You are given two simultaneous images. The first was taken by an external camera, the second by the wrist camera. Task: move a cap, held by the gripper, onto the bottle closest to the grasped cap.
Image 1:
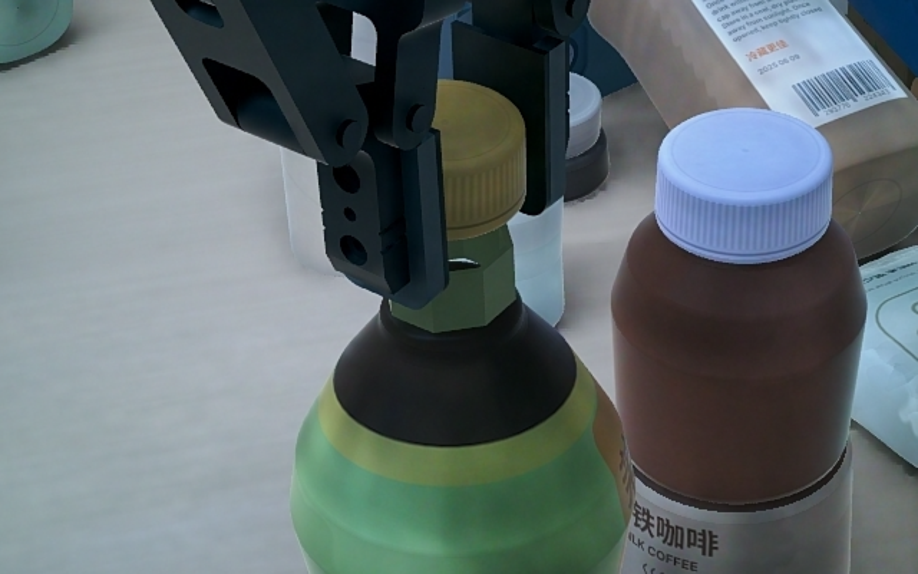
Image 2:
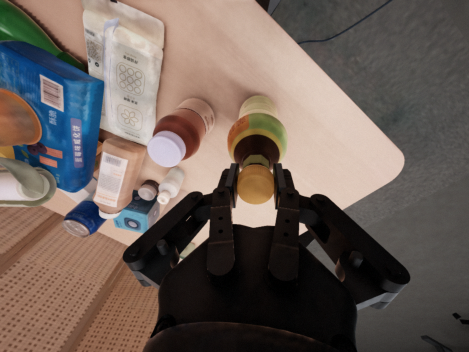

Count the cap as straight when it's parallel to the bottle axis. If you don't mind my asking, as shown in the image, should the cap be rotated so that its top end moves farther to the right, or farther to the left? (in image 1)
Its top end should move 4° farther to the left.
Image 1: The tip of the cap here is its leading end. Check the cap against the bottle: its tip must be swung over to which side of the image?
Right
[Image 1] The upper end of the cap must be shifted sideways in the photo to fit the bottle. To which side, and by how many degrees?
Left, 4°
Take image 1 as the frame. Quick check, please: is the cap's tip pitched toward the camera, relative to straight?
No
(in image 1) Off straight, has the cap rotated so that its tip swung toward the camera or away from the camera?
Away from the camera
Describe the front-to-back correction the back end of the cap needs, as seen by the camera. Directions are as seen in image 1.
Leaning away from the camera
